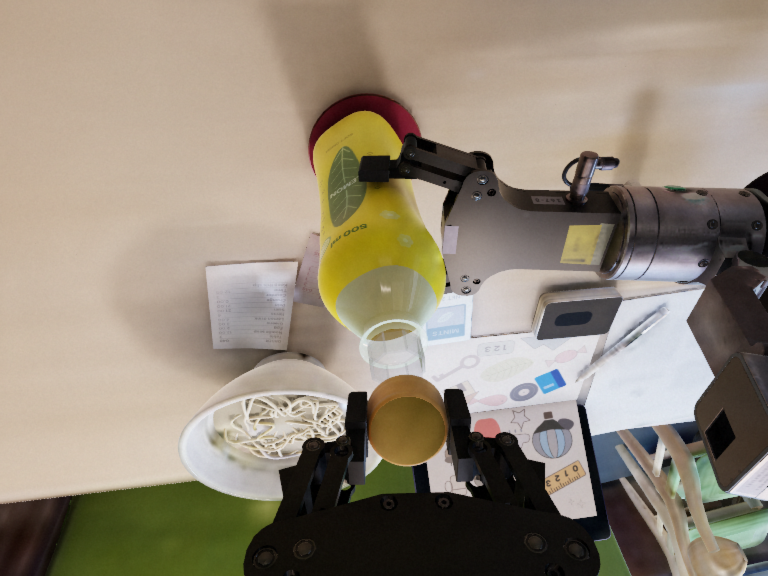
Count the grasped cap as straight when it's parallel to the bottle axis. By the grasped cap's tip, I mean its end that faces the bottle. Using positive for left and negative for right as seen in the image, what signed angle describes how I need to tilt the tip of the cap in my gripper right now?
2°
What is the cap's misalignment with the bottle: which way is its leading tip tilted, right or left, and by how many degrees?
Right, 2 degrees
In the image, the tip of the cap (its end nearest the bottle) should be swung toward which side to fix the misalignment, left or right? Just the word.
left
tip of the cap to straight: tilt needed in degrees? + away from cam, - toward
-29°
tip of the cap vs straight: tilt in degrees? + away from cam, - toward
+29°
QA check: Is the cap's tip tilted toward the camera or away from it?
The tip is tilted 29° away from the camera.
